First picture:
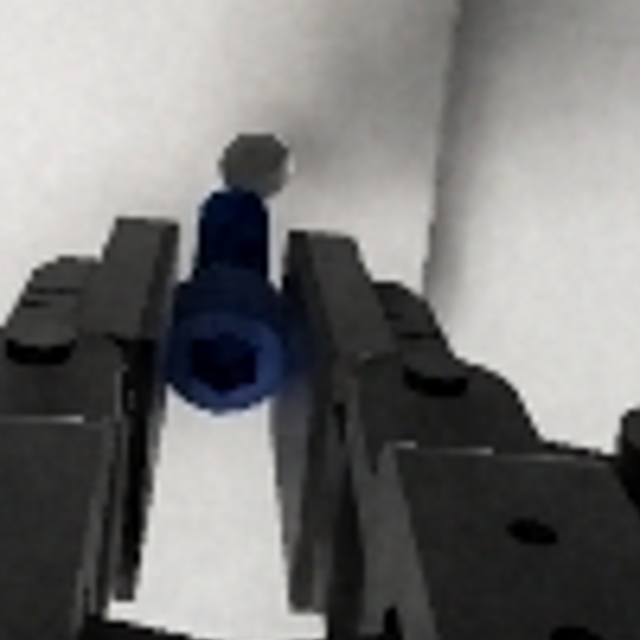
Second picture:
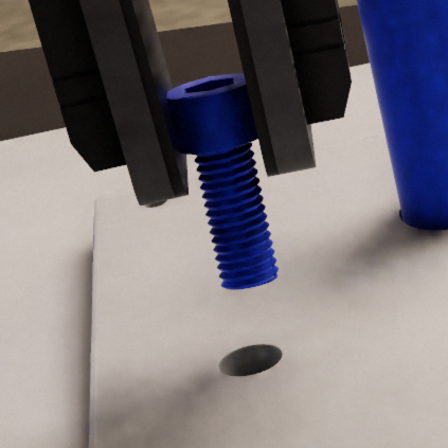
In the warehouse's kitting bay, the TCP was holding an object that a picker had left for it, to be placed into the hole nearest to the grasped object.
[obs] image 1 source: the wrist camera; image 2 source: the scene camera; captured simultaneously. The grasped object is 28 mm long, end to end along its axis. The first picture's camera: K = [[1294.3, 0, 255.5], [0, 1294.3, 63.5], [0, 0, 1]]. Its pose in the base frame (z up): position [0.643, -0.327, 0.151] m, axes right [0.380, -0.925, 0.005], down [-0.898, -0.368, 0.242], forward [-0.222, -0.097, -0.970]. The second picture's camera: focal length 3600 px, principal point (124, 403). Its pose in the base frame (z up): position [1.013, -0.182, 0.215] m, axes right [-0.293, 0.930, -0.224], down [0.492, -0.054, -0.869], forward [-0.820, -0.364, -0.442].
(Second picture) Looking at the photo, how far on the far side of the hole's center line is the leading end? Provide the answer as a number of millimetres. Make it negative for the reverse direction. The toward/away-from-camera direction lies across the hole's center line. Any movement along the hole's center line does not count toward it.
2
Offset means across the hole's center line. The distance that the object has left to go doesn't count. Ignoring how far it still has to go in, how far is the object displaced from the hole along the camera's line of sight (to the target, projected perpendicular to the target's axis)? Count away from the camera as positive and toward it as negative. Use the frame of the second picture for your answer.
+2 mm
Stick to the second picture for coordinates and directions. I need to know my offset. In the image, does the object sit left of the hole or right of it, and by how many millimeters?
Right of it, 3 mm
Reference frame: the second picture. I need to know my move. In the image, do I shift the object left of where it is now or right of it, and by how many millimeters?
Left of it, 3 mm
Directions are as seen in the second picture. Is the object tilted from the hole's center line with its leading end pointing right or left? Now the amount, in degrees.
1° left
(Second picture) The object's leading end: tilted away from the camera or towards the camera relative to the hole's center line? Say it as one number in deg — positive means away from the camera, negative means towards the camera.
-11
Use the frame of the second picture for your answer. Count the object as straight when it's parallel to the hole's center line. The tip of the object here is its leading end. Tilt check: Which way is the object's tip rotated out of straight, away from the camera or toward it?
The tip is rotated 11° toward the camera.
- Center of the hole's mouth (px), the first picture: (256, 166)
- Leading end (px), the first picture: (234, 214)
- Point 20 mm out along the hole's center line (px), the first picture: (256, 224)
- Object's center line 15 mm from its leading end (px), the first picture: (229, 287)
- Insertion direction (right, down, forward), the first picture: [-0.01, -0.24, 0.97]
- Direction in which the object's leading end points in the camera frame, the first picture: [0.02, -0.42, 0.91]
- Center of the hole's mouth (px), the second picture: (249, 359)
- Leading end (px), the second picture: (250, 281)
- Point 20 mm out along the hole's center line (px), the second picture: (219, 231)
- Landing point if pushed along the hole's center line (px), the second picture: (266, 347)
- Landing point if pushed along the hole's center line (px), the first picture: (235, 184)
